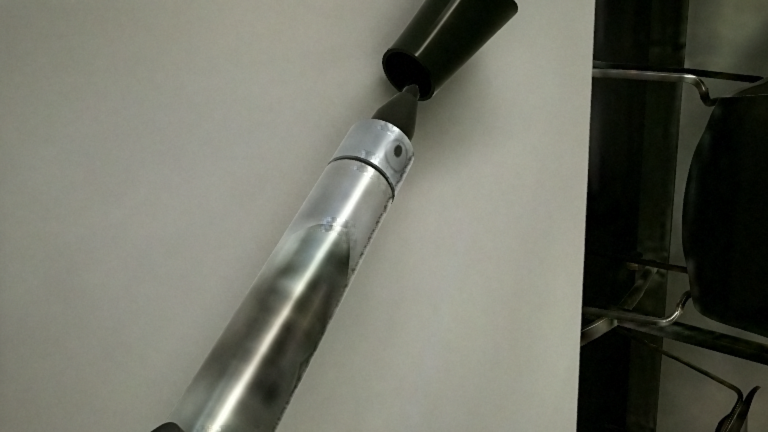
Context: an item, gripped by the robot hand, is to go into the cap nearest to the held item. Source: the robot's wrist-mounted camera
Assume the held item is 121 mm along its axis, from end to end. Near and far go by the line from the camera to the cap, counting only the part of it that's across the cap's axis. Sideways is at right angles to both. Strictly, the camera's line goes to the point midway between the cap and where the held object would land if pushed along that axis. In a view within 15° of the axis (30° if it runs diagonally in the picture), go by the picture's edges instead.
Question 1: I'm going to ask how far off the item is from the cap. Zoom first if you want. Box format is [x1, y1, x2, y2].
[300, 20, 480, 200]
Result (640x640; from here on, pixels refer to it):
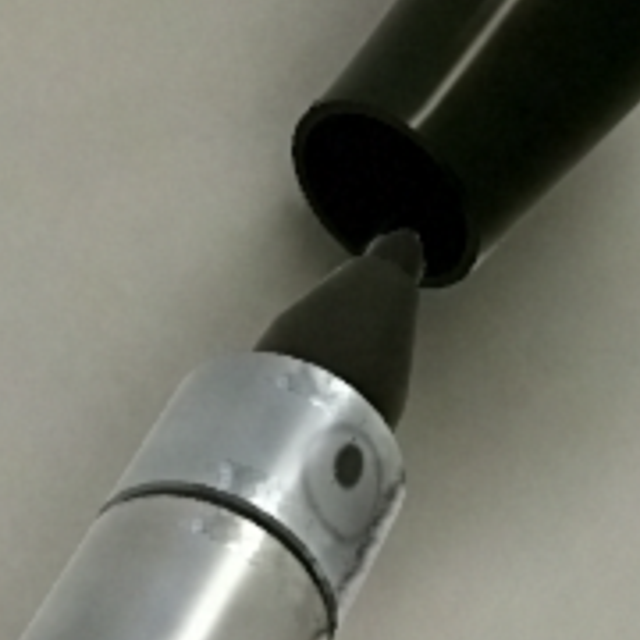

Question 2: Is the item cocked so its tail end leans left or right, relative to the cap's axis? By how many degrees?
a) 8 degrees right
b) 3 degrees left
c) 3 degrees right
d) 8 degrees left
a

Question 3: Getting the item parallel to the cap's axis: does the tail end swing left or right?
Left

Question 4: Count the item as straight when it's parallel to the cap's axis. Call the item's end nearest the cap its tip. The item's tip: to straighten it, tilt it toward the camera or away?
Toward, by 16°.

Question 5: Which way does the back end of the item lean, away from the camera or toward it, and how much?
Toward the camera, 16 degrees.
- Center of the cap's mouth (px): (384, 197)
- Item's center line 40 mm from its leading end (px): (185, 632)
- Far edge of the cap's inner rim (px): (346, 239)
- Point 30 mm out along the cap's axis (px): (114, 484)
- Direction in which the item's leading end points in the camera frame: [0.35, -0.69, 0.63]
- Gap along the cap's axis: 1.2 mm
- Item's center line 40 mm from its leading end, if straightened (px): (40, 638)
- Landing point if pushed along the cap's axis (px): (420, 224)
